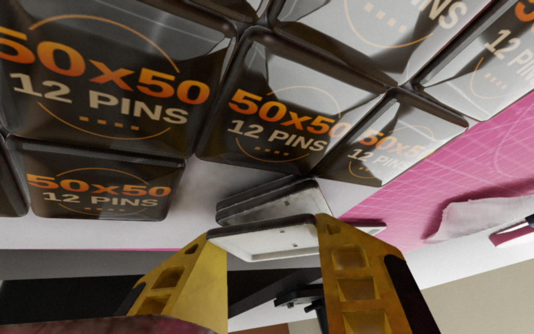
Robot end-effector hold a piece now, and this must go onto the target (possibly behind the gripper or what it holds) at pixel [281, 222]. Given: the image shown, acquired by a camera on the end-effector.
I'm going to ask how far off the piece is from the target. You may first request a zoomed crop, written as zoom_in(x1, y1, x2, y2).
zoom_in(110, 70, 360, 320)
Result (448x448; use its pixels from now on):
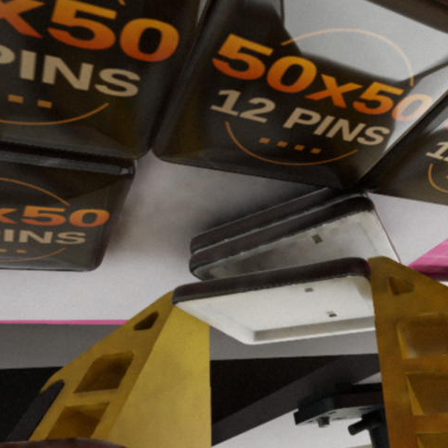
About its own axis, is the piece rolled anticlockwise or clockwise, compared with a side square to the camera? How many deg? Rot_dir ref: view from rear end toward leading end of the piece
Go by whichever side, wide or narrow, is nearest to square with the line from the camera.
17° anticlockwise
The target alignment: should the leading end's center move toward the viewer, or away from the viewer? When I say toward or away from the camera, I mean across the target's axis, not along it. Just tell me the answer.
Toward
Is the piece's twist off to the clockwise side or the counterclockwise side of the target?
clockwise
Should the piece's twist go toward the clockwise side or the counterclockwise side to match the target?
counterclockwise
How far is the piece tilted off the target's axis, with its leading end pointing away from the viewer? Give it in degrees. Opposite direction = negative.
-1
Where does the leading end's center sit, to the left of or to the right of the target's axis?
Left
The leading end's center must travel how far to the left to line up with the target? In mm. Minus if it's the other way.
-5.0
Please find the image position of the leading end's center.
(293, 294)
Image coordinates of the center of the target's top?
(306, 272)
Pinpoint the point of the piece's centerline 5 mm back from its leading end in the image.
(294, 312)
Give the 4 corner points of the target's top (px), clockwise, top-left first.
(181, 271), (374, 205), (406, 273), (261, 317)
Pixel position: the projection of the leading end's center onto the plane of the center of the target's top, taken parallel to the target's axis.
(290, 277)
